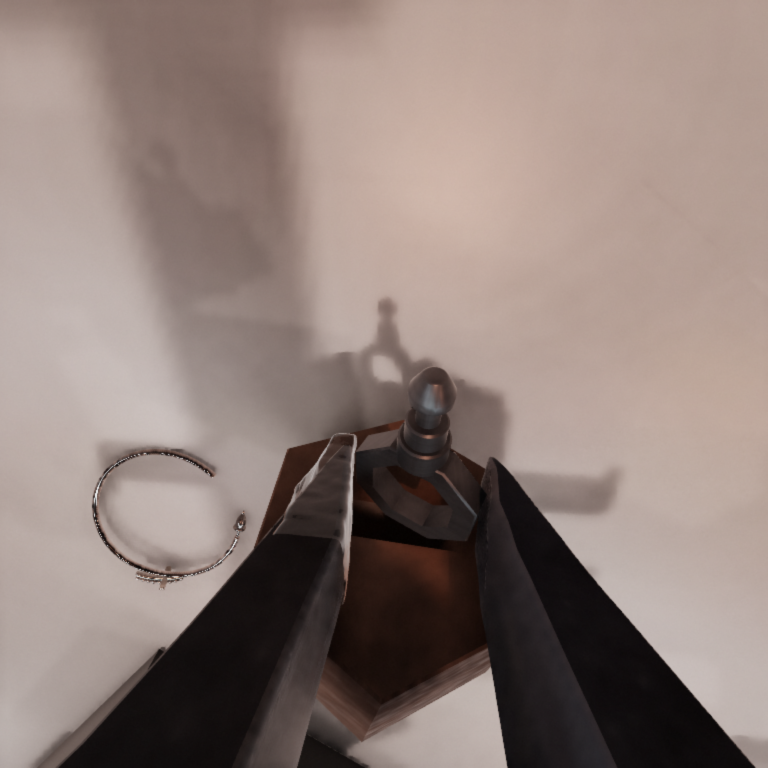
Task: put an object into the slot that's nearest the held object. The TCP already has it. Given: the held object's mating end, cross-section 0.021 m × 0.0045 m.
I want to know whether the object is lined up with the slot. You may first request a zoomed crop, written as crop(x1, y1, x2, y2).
crop(270, 350, 590, 670)
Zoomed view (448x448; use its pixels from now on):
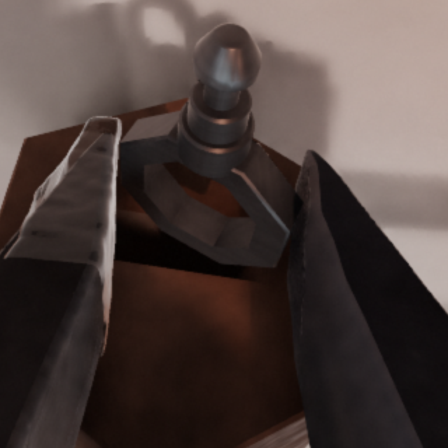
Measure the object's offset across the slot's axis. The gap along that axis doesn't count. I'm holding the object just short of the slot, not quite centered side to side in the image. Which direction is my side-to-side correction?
Leftward.
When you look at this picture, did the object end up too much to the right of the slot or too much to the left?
right
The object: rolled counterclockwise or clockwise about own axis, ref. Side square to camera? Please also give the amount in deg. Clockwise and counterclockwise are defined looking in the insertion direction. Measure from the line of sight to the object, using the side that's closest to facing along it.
clockwise, 19 degrees
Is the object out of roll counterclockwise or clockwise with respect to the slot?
clockwise
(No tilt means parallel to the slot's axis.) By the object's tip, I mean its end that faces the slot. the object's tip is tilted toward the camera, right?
no
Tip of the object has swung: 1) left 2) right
2
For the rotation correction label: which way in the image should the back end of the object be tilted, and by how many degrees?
Right, 4°
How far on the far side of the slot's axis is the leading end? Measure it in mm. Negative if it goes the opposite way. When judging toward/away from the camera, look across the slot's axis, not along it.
-2
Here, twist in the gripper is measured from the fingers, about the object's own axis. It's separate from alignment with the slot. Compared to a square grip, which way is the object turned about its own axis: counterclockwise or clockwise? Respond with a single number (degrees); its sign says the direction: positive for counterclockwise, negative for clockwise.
-27
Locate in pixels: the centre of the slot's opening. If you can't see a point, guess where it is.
(175,242)
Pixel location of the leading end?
(198,233)
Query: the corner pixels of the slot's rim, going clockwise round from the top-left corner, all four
(94,205), (260,231), (262,282), (84,255)
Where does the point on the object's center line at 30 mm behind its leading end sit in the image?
(223,83)
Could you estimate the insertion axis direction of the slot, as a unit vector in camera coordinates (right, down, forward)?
[-0.13, 0.74, 0.66]
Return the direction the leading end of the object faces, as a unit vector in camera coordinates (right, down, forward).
[-0.03, 0.69, 0.72]
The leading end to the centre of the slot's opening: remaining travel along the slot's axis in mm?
8 mm
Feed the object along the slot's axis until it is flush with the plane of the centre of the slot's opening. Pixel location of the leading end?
(188,263)
